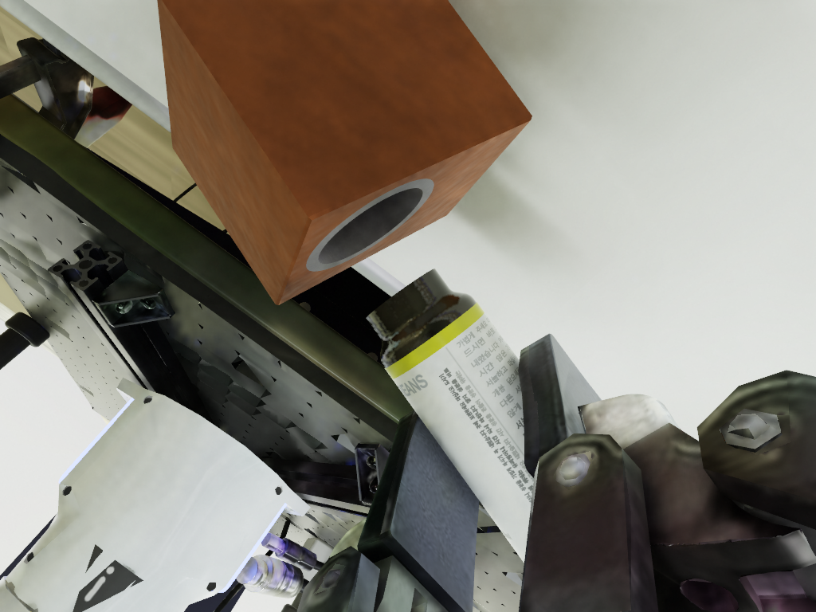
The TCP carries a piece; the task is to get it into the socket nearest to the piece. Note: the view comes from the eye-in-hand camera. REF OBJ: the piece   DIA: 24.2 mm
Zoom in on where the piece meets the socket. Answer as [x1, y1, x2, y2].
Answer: [220, 160, 660, 600]
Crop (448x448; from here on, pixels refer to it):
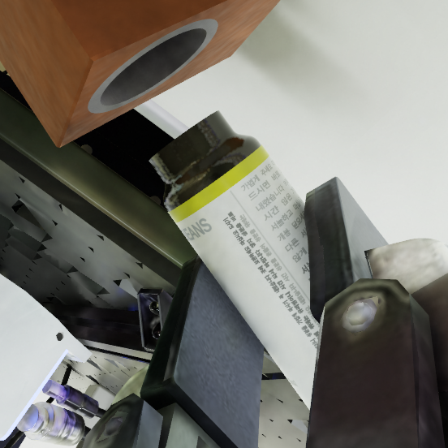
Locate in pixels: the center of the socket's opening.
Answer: [154, 68]
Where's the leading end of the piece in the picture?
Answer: [184, 135]
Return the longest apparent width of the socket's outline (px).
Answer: 127 px
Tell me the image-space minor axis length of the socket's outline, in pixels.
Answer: 32 px
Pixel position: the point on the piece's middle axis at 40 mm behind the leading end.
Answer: [296, 291]
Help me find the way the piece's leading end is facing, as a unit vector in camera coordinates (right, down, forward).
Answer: [-0.59, -0.81, 0.03]
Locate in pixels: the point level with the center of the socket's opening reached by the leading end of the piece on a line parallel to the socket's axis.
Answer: [145, 78]
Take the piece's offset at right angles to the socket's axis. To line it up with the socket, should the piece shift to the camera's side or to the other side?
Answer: the camera's side
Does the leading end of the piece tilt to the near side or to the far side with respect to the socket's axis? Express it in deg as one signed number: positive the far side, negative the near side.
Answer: -2
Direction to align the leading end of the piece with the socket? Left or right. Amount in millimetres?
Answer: right, 3 mm
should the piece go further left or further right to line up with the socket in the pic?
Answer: further right
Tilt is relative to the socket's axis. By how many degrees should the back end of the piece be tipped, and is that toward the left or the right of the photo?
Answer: 2°, toward the left.
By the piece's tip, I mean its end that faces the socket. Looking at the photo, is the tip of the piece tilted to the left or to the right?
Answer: To the left.
